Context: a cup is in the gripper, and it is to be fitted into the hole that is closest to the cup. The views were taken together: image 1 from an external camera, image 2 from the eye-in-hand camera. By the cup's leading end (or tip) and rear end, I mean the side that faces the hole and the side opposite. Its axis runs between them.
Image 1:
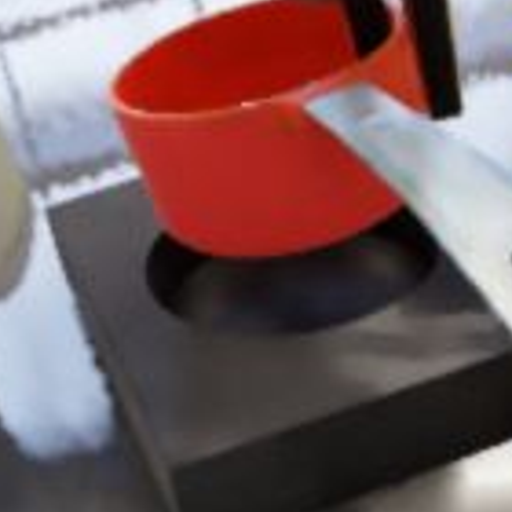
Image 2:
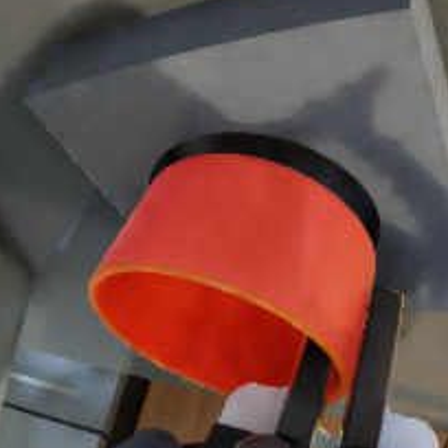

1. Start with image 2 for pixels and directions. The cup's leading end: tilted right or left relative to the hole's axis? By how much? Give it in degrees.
right, 5.9 degrees

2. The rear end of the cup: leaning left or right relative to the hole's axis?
left

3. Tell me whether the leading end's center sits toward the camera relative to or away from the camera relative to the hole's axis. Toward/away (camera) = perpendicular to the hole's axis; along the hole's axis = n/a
toward

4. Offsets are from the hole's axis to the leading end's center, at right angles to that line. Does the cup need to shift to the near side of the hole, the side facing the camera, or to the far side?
far
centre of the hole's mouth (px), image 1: [291, 245]
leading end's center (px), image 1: [295, 186]
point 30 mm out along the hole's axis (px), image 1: [268, 117]
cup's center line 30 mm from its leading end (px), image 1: [256, 57]
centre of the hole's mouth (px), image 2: [260, 217]
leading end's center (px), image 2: [260, 234]
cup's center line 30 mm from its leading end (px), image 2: [217, 338]
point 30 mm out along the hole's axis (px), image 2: [233, 315]
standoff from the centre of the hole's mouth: 10 mm
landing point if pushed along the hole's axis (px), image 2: [269, 202]
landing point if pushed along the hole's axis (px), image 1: [302, 226]

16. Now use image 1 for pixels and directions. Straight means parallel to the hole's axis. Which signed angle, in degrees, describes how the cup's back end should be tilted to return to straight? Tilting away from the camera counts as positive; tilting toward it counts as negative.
-1.5°

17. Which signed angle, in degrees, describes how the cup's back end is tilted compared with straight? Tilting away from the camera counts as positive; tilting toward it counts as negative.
+1.5°
